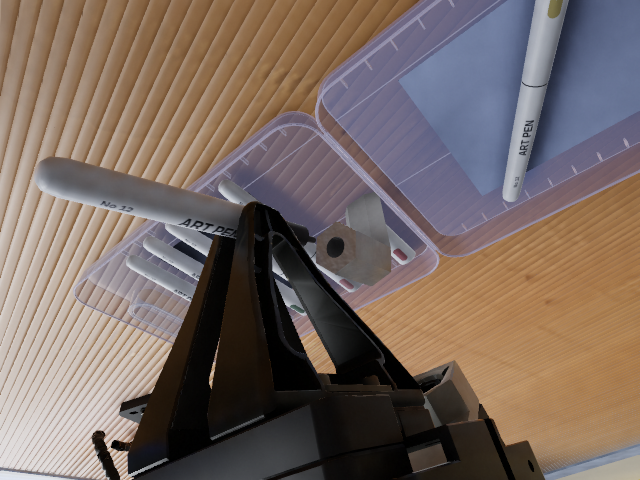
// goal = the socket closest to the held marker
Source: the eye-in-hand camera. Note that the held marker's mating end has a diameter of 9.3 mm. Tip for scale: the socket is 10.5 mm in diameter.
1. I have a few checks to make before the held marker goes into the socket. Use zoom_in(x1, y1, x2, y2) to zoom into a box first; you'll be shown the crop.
zoom_in(260, 190, 410, 340)
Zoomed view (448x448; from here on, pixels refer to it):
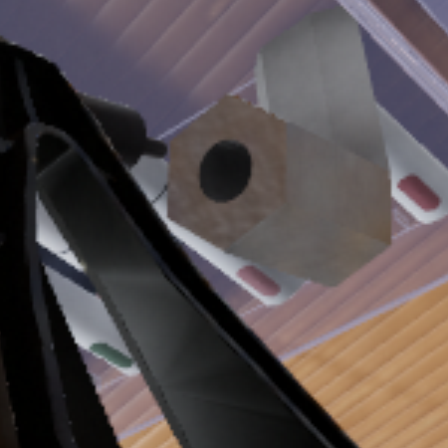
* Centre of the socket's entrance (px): (225, 170)
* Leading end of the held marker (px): (164, 151)
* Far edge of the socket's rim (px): (201, 161)
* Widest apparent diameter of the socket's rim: 65 px
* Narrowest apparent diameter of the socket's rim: 51 px
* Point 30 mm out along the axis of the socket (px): (108, 122)
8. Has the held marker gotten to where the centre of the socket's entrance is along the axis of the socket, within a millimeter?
No
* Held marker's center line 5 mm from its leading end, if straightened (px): (142, 142)
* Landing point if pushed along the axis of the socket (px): (281, 198)
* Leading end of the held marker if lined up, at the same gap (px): (105, 121)
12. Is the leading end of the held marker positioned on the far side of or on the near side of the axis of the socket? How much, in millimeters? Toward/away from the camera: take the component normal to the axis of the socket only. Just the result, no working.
Near side, 12.2 mm
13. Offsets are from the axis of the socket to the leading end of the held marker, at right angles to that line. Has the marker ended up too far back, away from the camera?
No
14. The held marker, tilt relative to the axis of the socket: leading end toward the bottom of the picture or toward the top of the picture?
Up
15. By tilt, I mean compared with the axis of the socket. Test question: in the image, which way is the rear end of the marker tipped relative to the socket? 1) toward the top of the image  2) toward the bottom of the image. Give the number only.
2
